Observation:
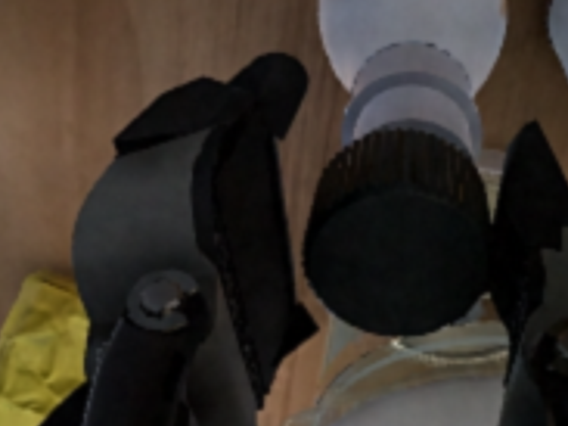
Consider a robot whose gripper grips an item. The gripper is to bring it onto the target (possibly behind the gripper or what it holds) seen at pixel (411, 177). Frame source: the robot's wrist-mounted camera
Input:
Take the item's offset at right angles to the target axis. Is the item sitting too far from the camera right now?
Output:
No
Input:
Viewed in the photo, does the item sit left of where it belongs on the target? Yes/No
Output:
Yes
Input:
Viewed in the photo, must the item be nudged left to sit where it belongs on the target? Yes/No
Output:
No
